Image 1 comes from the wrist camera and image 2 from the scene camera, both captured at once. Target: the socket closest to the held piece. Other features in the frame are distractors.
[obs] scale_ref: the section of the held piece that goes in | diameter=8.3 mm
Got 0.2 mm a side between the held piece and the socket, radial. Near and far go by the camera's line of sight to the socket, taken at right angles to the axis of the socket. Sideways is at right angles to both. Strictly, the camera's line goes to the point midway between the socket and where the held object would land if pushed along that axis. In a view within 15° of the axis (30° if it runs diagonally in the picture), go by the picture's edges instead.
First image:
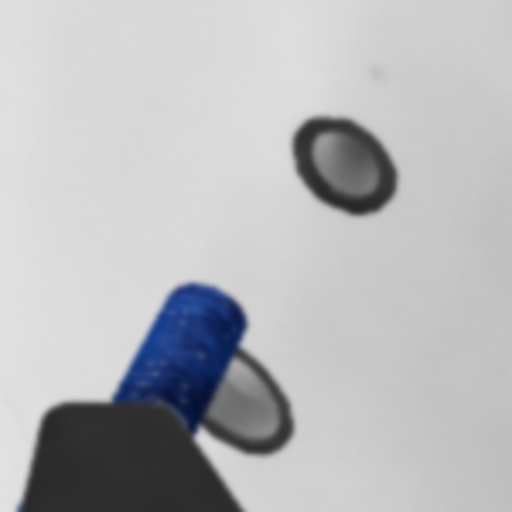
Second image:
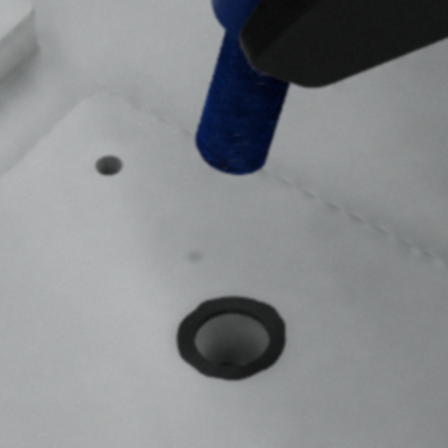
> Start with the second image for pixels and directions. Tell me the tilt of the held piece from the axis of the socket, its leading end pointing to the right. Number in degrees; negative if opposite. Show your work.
Leading end at (230, 149)
10 mm back along its center line: (248, 83)
If it were straight, that would be at (228, 85)
The difference has a component of 20.1 px to the right
At about 9.3 px/mm, that's 20.1 / 9.3 = 2.2 mm
Its tail end leans asin(2.2 / 10) = 13° that way, so its leading end points to the left
Answer: -13
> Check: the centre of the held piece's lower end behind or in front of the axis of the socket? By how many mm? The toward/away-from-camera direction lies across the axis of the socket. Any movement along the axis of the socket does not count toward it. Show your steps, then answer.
The second image: leading end at (230, 149), socket at (231, 337)
The first image: leading end at (208, 310), socket at (342, 166)
Let g be the gap along the axis, d the offset away from the second image's camera, and s the offset to the right in the second image
s ≈ 0.5 mm
In the second image it looks 20.7 mm out along the axis: 0.64 g + 0.77 d = 20.7
In the first image it looks 18.6 mm out along the axis: 0.7 g - 0.71 d = 18.6
Solving: g = 29.2 mm, d = 2.6 mm
Answer: behind, 2.6 mm
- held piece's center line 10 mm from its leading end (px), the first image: (167, 386)
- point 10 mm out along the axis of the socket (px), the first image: (295, 214)
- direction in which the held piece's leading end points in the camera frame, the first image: [0.44, -0.70, 0.57]
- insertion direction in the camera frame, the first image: [0.62, -0.58, 0.53]
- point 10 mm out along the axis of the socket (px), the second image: (230, 281)
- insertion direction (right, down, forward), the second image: [0.06, 0.68, 0.73]
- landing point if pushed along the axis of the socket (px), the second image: (235, 319)
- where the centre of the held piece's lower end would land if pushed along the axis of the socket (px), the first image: (358, 156)
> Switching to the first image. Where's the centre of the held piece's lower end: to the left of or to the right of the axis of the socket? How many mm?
right, 0.5 mm
